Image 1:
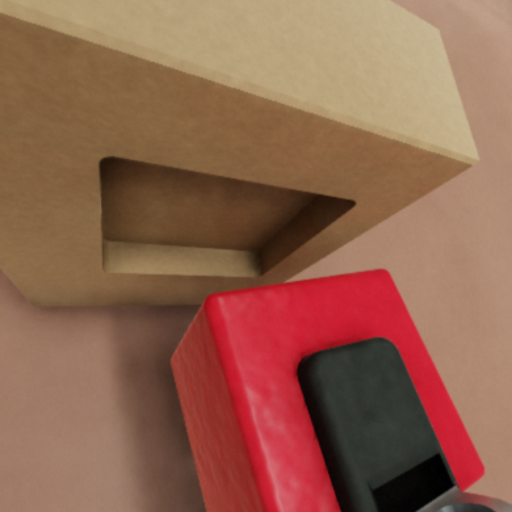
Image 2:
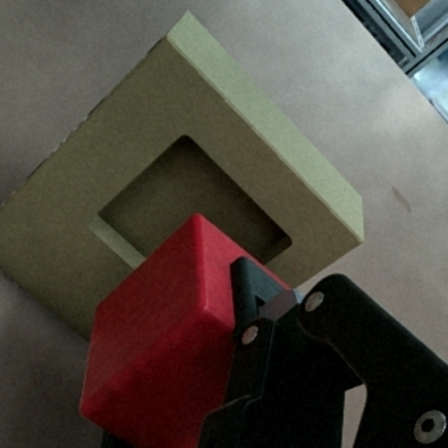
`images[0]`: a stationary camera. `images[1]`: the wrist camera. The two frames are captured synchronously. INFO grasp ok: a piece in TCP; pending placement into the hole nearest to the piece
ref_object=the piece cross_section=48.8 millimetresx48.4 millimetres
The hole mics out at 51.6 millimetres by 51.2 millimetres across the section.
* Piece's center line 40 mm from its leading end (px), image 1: [319, 466]
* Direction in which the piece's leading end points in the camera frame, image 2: [-0.05, -0.53, 0.85]
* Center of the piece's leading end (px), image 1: [266, 315]
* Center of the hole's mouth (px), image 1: [213, 242]
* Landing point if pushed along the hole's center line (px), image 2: [209, 270]
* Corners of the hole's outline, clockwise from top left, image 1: [98, 153], [360, 201], [259, 277], [102, 272]
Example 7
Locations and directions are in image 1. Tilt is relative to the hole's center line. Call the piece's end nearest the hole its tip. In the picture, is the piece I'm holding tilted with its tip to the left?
Yes
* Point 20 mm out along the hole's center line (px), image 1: [221, 318]
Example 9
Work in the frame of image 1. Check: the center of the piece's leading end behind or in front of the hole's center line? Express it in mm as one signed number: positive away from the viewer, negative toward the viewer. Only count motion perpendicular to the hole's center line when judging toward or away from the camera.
10.9
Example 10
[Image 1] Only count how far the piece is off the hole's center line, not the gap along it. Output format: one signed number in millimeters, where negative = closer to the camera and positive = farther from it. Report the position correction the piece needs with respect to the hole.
-10.9
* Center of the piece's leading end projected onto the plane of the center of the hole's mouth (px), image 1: [258, 253]
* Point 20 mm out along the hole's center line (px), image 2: [175, 264]
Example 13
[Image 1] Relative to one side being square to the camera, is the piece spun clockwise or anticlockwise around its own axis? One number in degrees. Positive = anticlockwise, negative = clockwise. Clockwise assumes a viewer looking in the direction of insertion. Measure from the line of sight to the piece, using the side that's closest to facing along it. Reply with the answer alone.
-29.9
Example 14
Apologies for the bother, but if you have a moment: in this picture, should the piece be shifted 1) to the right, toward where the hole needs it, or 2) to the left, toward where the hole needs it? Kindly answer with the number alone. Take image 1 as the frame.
2
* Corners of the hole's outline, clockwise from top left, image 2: [84, 224], [185, 131], [295, 242], [189, 319]
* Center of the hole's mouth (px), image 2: [187, 233]
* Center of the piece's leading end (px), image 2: [199, 301]
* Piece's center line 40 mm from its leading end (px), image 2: [204, 385]
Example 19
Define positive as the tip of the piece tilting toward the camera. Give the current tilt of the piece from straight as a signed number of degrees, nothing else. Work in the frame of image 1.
-4.6
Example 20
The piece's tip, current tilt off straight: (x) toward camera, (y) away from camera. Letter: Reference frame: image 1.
y
